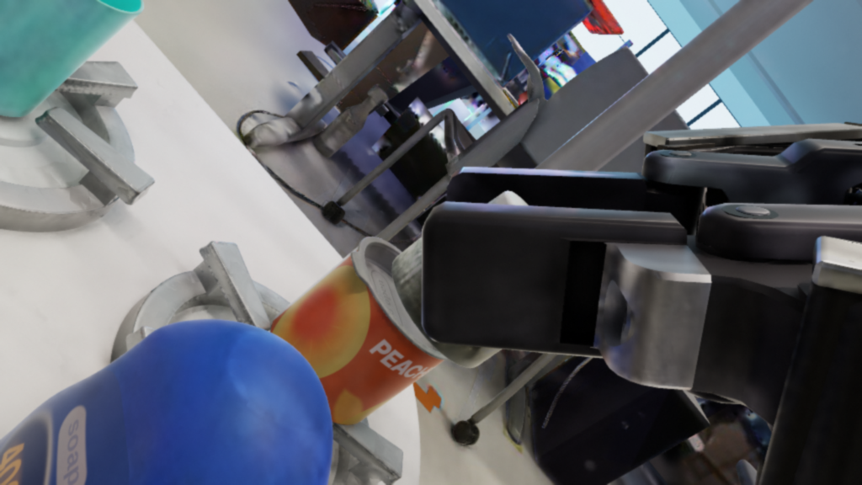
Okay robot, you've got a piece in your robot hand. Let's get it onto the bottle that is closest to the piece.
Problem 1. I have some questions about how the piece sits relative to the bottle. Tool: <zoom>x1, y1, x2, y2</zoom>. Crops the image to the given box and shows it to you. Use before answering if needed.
<zoom>230, 195, 520, 485</zoom>
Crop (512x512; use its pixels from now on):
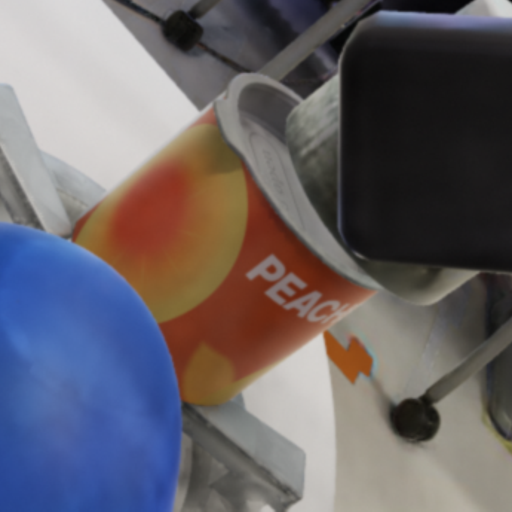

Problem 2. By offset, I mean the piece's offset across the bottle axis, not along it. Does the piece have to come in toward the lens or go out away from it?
in

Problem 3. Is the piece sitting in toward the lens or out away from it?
out
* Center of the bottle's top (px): (125, 344)
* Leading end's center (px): (364, 203)
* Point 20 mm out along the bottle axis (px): (255, 246)
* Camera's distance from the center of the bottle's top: 12.2 cm
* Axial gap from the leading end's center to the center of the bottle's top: 3.09 cm
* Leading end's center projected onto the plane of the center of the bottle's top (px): (163, 353)
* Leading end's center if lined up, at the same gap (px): (332, 187)
